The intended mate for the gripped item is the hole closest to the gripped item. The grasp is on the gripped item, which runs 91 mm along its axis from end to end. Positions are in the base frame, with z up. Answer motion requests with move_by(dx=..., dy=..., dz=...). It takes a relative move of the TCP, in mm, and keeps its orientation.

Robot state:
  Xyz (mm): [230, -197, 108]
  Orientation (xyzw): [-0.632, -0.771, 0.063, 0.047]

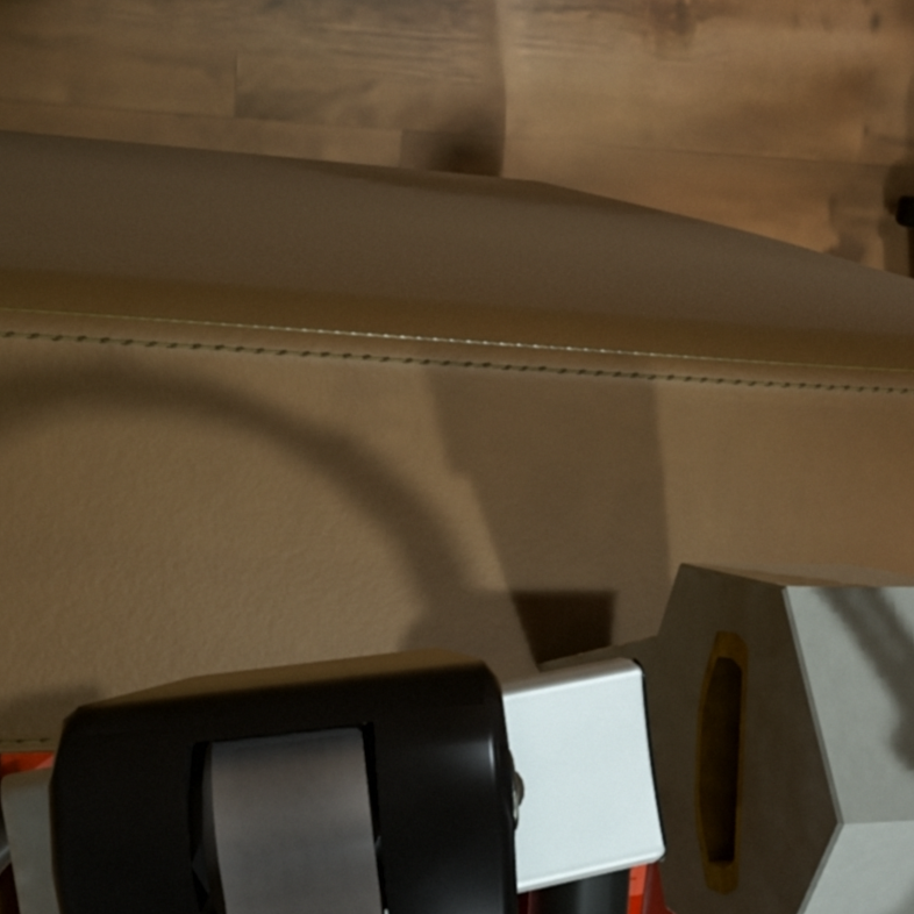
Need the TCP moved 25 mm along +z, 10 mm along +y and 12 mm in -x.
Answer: move_by(dx=-12, dy=10, dz=25)
